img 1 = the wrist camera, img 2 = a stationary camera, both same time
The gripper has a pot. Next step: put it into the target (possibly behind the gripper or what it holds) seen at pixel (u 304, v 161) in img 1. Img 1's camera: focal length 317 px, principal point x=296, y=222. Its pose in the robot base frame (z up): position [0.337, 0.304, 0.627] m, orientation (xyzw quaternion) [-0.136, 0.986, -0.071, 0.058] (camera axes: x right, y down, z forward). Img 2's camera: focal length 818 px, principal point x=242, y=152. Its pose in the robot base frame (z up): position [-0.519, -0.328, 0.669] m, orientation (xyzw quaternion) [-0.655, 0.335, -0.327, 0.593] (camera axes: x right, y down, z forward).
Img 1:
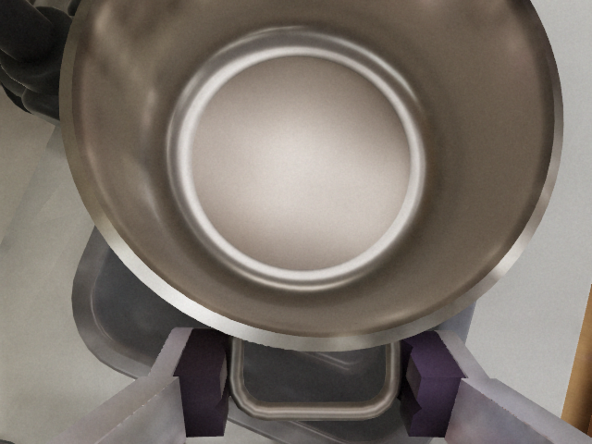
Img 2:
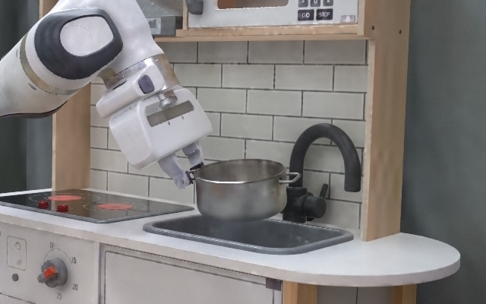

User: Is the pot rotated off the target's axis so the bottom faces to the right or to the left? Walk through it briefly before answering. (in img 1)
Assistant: Bottom at x=303, y=159
50 mm back along its center line: x=323, y=99
If it were straight, that would be at x=289, y=91
The difference has a component of 31.7 px to the right
At about 3.94 px/mm, that's 31.7 / 3.94 = 8.0 mm
Its back end leans asin(8.0 / 50) = 9° that way, so its bottom points to the left
So: Left
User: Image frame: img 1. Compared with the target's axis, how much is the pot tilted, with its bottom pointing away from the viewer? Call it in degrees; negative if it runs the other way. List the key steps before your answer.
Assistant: Bottom at x=303, y=159
50 mm back along its center line: x=323, y=99
If it were straight, that would be at x=289, y=91
The difference has a component of 13.2 px toward the viewer
At about 3.6 px/mm, that's 13.2 / 3.6 = 3.7 mm
Its back end leans asin(3.7 / 50) = 4° that way, so its bottom points away from the viewer
So: 4
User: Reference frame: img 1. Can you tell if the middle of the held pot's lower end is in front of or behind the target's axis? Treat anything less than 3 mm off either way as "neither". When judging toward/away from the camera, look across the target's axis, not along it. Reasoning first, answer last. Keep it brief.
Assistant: Img 1: bottom at x=303, y=159, target at x=304, y=161
Img 2: bottom at x=242, y=211, target at x=247, y=228
Let g be the gap along the axis, d the offset away from img 1's camera, and s the offset to the right in img 1
s ≈ -0.4 mm
In img 1 it looks 0.8 mm out along the axis: 0.34 g + 0.94 d = 0.8
In img 2 it looks 22.8 mm out along the axis: 0.98 g - 0.02 d - 0.18 s = 22.8
Solving: g = 23.0 mm, d = -7.5 mm
So: In front
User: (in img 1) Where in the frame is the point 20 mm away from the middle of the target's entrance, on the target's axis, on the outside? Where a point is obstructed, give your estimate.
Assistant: x=301, y=145
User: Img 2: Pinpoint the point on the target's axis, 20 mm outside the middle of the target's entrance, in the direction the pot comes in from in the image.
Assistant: x=248, y=213
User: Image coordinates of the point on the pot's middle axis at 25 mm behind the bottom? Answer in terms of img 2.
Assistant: x=241, y=192
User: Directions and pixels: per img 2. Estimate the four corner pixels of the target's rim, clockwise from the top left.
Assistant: x=142, y=225, x=219, y=212, x=353, y=232, x=283, y=250
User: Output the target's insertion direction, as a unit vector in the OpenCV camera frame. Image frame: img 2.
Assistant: [-0.03, 1.00, 0.08]
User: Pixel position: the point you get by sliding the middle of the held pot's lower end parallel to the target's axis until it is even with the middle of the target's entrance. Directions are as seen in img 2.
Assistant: x=242, y=228
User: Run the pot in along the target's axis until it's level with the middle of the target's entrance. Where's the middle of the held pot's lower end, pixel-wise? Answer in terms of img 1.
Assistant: x=306, y=176
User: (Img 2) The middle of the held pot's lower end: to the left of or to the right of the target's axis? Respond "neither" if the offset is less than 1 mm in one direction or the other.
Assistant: Left
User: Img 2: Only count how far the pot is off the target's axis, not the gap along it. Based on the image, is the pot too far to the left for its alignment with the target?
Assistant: Yes
